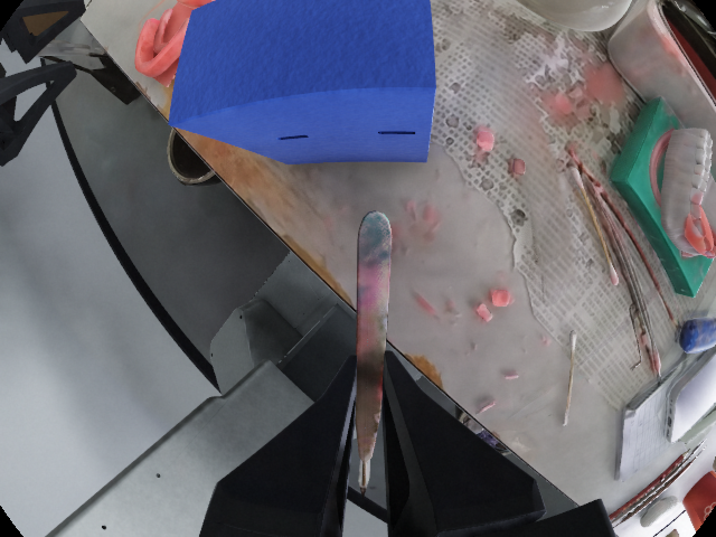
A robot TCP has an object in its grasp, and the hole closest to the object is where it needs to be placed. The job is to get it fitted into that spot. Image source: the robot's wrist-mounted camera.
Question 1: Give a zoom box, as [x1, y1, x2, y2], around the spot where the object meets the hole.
[220, 90, 470, 340]
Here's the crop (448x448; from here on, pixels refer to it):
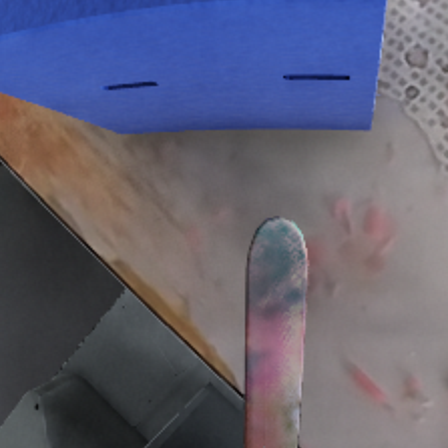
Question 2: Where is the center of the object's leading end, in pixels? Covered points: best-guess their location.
(278, 216)
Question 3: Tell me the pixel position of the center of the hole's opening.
(316, 77)
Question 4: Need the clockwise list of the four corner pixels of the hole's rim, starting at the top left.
(282, 74), (350, 75), (350, 80), (284, 79)
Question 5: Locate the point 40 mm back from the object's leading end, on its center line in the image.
(271, 416)
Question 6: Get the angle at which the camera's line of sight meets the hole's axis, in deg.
74°
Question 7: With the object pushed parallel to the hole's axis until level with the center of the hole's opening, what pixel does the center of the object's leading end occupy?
(281, 78)
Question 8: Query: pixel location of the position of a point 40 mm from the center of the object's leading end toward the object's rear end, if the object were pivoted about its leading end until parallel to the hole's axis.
(271, 414)
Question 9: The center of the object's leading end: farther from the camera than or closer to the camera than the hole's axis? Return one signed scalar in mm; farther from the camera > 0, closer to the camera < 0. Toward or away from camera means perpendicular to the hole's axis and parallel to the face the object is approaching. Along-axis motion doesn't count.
1
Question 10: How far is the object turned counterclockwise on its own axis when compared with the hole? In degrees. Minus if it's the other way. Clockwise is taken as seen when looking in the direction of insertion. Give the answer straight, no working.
-7
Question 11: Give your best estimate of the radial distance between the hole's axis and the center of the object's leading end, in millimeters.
7 mm
